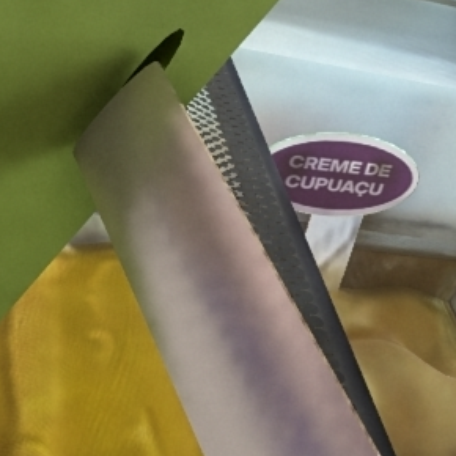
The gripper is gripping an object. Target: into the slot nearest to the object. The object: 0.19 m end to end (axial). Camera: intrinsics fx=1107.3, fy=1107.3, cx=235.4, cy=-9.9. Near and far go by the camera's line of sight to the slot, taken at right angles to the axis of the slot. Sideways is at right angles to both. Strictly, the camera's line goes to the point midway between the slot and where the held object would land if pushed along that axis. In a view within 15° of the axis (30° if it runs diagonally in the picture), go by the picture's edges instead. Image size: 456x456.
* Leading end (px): (115, 108)
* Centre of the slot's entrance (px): (141, 81)
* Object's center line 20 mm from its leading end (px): (173, 224)
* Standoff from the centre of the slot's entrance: 2.4 mm
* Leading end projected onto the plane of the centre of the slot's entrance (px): (109, 97)
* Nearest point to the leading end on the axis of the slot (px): (147, 91)
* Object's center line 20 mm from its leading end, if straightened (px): (172, 209)

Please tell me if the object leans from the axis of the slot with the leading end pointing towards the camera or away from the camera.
Towards

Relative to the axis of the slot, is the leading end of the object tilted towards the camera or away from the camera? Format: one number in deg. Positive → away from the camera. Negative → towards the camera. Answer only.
-7

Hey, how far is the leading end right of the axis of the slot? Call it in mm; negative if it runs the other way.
-4.5
